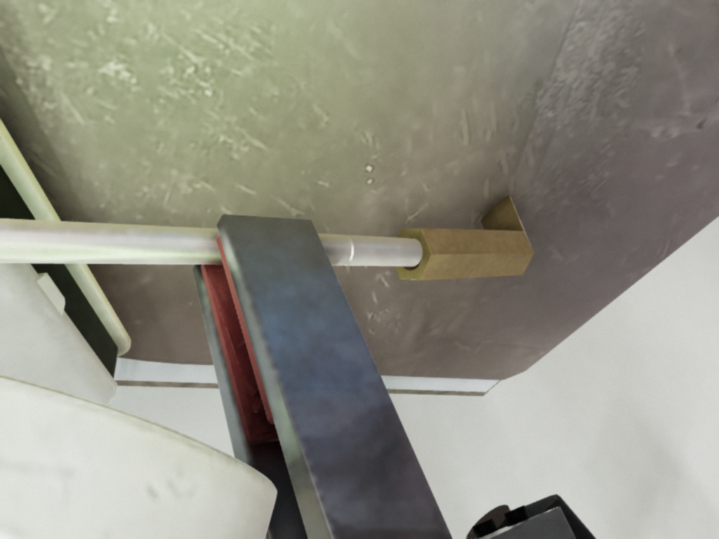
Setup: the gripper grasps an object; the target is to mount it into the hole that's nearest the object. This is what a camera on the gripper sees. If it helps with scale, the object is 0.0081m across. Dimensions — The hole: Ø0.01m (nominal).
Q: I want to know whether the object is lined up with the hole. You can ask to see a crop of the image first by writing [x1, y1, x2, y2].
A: [330, 160, 490, 320]
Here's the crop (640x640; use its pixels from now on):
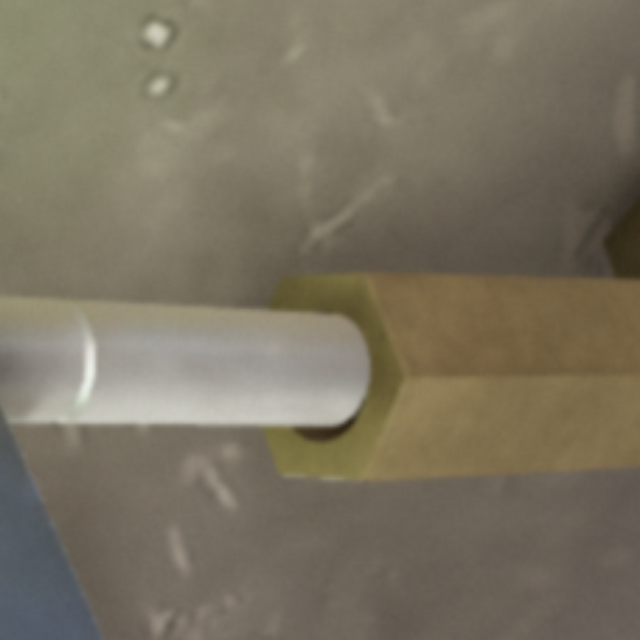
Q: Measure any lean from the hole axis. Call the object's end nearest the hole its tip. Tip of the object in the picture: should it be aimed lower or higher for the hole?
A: higher
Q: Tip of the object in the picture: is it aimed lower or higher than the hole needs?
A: lower
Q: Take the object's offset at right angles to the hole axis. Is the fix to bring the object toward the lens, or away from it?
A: Away from the lens, 6.3 mm.
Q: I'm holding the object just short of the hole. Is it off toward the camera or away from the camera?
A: It's off toward the camera.
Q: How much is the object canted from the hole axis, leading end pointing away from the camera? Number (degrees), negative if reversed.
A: -1
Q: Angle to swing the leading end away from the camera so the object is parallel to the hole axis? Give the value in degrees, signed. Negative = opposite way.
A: 1
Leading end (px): [338, 369]
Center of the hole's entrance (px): [319, 376]
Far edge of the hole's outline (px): [274, 376]
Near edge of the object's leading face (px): [377, 369]
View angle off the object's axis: 47°
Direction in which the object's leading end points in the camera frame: [0.79, 0.00, 0.61]
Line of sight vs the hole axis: 46°
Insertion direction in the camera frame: [0.78, -0.03, 0.63]
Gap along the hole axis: 4.2 mm
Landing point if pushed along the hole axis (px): [379, 369]
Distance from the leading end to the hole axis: 6.3 mm
